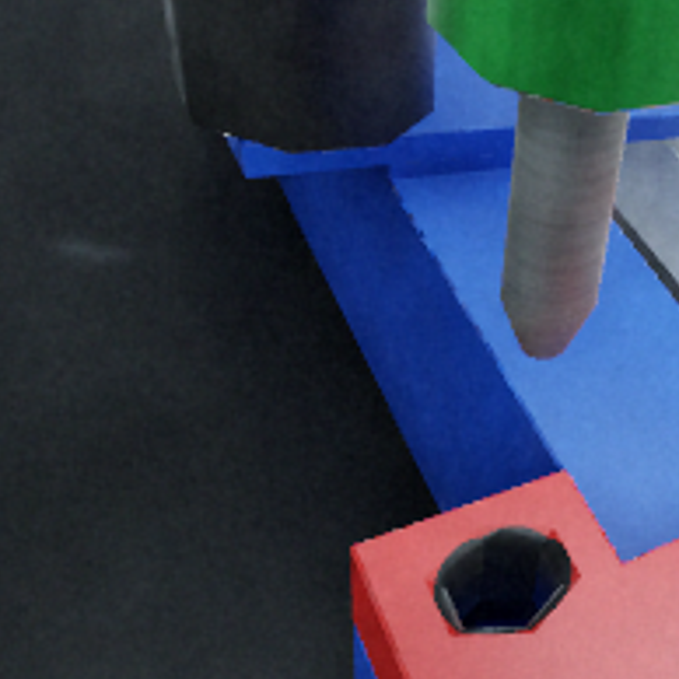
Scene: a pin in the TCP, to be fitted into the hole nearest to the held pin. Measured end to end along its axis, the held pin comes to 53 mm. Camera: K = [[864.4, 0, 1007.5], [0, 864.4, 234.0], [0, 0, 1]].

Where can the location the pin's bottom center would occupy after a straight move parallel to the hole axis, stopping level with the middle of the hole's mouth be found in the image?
(522, 515)
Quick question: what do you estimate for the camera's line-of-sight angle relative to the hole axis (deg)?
33°
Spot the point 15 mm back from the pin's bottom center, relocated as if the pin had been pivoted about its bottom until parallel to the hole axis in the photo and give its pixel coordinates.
(564, 177)
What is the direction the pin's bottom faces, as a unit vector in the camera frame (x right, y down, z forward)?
[-0.37, 0.78, 0.51]
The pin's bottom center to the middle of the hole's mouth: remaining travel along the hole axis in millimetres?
19.5 mm
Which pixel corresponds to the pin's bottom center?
(543, 347)
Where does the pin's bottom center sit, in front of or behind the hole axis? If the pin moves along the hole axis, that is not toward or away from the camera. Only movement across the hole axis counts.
behind
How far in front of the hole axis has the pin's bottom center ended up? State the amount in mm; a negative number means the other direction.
-5.7
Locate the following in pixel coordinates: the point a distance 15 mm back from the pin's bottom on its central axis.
(565, 178)
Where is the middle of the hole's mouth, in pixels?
(505, 577)
